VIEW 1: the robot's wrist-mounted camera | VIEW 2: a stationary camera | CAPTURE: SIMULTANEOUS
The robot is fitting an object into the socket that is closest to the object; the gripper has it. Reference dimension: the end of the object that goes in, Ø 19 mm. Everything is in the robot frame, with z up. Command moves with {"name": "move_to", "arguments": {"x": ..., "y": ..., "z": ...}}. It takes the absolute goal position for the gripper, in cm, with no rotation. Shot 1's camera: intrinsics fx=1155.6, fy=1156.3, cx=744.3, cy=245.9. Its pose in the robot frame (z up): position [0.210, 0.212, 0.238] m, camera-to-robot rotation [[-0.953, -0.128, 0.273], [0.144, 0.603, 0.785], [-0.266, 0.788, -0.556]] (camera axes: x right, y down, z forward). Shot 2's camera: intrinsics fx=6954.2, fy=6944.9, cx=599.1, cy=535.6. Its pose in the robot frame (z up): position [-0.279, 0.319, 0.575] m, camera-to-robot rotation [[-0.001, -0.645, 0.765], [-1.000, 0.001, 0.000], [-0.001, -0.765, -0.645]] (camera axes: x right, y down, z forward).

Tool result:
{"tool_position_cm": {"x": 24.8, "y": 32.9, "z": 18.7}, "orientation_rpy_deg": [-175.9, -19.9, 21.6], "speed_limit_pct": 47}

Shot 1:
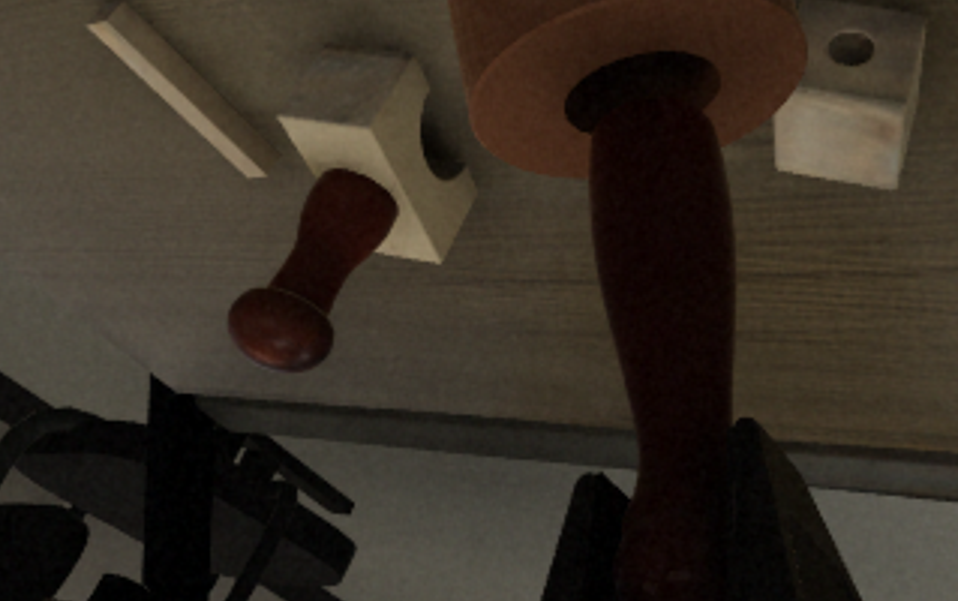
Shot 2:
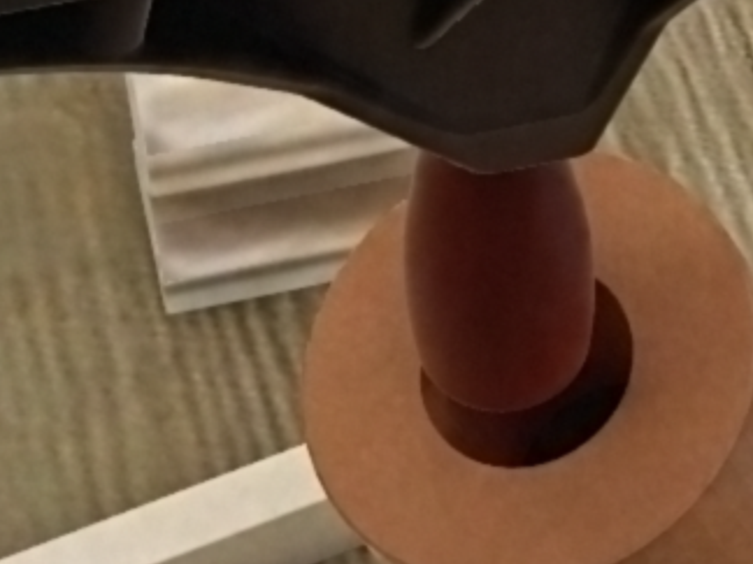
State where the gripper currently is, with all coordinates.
{"x": 24.8, "y": 32.9, "z": 18.7}
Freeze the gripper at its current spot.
{"name": "move_to", "arguments": {"x": 24.8, "y": 32.9, "z": 18.7}}
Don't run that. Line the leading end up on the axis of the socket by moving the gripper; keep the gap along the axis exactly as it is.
{"name": "move_to", "arguments": {"x": 24.8, "y": 32.9, "z": 18.7}}
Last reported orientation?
[-175.9, -19.9, 21.6]
